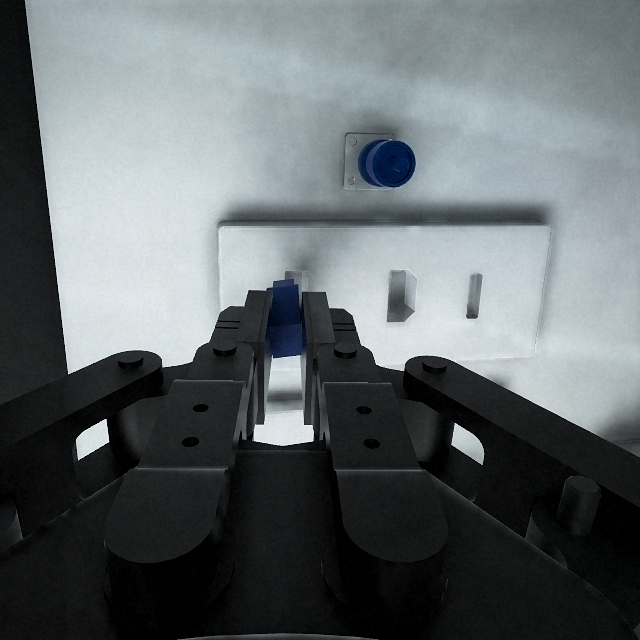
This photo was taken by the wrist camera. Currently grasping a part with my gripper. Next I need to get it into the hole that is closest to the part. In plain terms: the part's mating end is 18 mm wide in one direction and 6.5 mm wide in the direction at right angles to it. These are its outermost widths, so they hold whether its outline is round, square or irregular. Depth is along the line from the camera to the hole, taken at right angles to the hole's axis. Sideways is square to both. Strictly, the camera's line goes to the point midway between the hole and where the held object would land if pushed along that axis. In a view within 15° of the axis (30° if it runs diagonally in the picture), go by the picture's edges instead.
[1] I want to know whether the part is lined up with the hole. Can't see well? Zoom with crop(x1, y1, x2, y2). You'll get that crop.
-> crop(230, 240, 340, 350)
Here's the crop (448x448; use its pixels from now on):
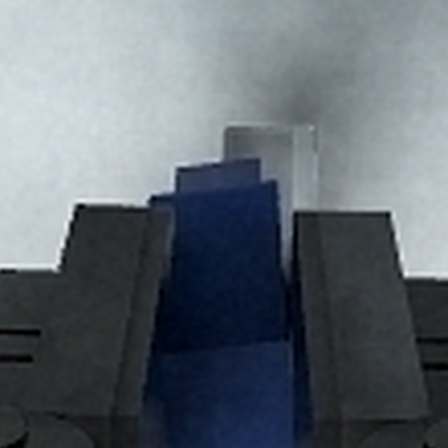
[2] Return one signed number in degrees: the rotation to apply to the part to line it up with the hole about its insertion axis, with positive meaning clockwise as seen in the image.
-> 9
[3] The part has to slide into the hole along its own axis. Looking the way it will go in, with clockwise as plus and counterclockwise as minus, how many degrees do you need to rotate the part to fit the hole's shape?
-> +9°
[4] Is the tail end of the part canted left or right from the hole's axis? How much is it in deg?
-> left, 11°
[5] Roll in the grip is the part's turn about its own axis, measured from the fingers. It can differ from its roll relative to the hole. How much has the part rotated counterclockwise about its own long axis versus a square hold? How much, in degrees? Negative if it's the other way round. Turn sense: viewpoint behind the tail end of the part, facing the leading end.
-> 9
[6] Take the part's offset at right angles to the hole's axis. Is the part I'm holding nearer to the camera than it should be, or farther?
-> It's nearer than it should be.
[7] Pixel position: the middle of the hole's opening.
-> [268, 243]
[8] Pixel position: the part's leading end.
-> [234, 271]
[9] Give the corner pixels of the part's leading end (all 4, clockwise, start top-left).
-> [176, 167], [260, 157], [290, 371], [209, 381]
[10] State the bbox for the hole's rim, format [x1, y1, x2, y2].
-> [221, 125, 316, 359]
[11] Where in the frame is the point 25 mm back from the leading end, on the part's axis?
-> [230, 405]
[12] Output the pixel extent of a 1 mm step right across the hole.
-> 12.2
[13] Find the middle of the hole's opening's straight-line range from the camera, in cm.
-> 18.5 cm
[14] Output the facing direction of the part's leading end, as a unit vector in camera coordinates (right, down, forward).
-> [-0.04, -0.39, 0.92]
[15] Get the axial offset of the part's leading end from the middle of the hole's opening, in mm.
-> 9 mm
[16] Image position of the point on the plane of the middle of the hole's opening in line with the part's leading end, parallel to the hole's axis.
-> [218, 243]
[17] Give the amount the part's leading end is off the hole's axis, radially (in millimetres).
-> 4 mm
